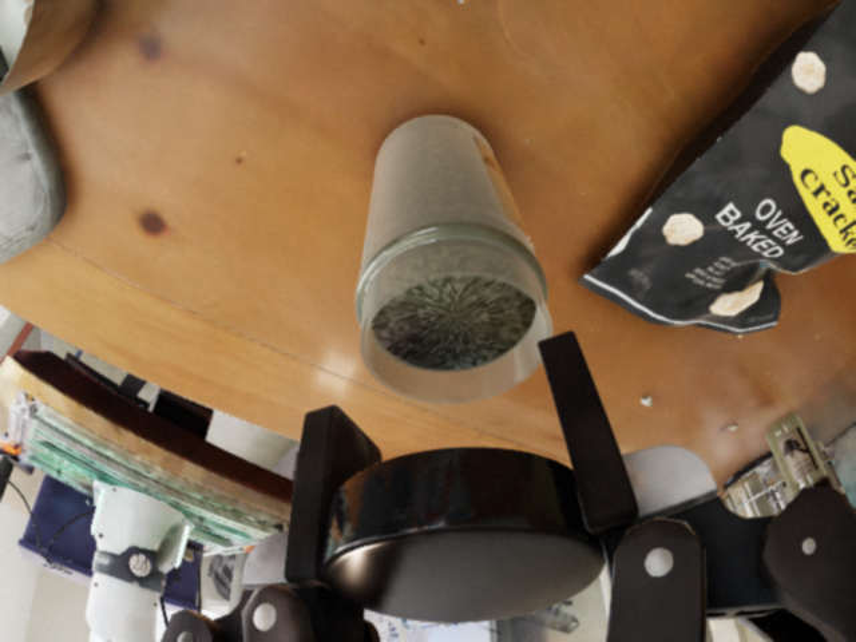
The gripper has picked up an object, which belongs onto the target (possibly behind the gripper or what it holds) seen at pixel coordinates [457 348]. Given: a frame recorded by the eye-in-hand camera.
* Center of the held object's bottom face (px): (462, 523)
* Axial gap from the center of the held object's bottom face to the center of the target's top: 35 mm
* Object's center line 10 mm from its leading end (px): (463, 576)

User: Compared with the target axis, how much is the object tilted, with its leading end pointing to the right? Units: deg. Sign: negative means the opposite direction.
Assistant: 2
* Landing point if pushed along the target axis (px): (448, 369)
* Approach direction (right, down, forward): [-0.04, -0.70, 0.72]

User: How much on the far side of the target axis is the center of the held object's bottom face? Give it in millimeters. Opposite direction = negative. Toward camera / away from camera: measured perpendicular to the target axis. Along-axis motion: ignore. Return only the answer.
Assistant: 7

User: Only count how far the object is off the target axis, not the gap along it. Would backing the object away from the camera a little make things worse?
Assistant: Yes
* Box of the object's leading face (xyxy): [331, 445, 591, 570]
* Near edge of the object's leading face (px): (453, 445)
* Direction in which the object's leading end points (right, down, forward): [0.02, -0.58, 0.82]

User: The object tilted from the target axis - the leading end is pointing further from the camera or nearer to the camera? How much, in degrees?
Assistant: Further, 9°
